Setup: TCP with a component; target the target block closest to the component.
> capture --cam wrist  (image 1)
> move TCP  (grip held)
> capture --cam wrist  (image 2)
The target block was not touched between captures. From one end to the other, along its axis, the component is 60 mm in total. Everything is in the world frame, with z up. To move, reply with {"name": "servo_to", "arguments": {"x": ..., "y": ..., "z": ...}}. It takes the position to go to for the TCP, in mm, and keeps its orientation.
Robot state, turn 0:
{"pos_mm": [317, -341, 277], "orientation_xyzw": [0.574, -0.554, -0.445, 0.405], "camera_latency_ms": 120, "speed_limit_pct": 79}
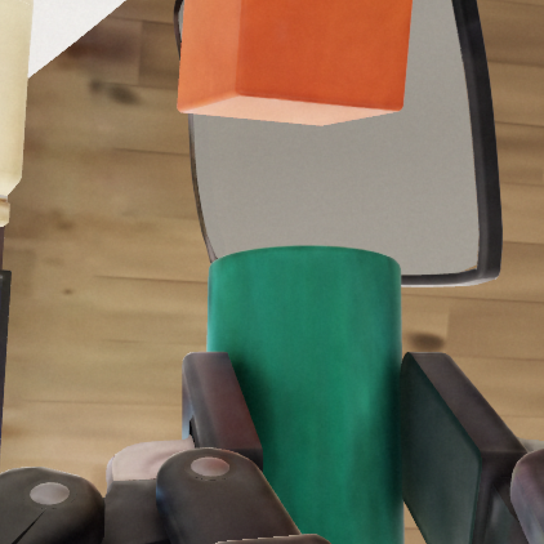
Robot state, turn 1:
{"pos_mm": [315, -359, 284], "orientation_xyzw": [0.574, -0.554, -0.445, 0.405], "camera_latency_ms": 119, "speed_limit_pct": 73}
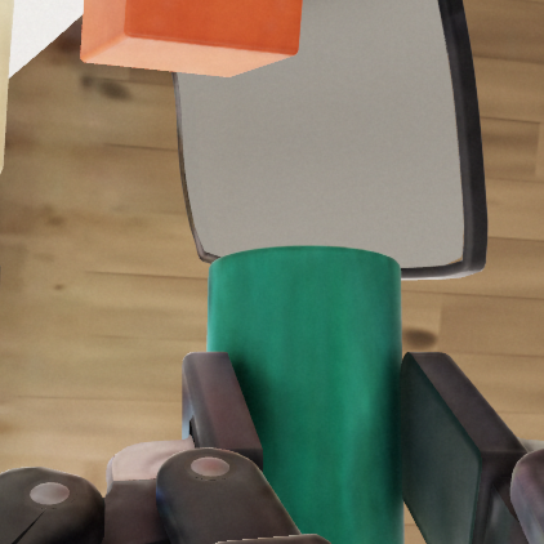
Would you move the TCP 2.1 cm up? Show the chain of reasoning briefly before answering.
Now at [315, -359, 284]
Move by [0, 0, 21]
x: 315 + 0 = 315
y: -359 + 0 = -359
z: 284 + 21 = 305
So: {"name": "servo_to", "arguments": {"x": 315, "y": -359, "z": 305}}
